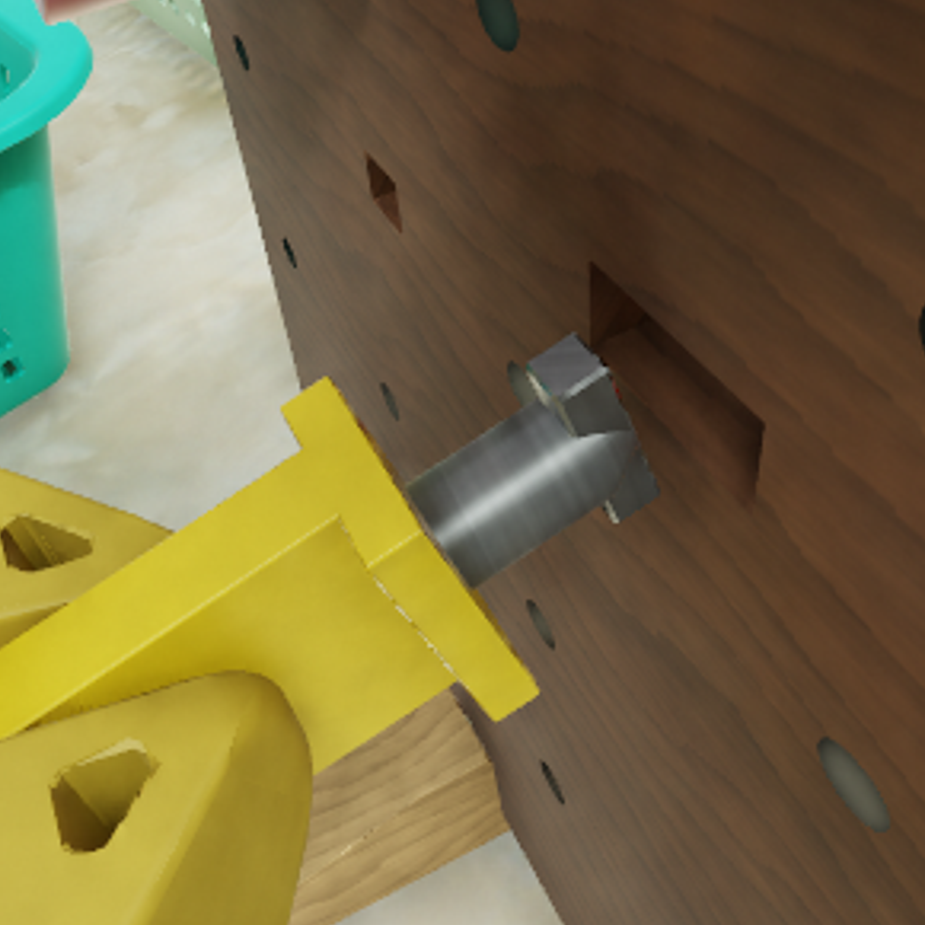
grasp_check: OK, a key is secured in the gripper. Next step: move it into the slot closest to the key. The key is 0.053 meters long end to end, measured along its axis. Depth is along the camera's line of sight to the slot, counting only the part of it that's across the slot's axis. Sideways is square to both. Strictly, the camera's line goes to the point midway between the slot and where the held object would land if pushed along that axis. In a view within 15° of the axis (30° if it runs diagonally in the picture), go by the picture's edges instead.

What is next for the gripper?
Tilt the key's tail end 9 deg toward the top of the picture and 13 deg to the near side, pivoting on its leading end. Shift the key 0.9 mm toward the top of the picture. Then guide it straight in.
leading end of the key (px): (620, 415)
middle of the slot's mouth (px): (667, 379)
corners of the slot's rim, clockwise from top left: (589, 258), (767, 425), (755, 515), (590, 344)
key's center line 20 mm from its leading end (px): (373, 579)
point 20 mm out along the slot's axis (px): (406, 497)
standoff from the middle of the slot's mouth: 4.3 mm
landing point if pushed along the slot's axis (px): (674, 391)
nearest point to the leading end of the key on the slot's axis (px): (613, 404)
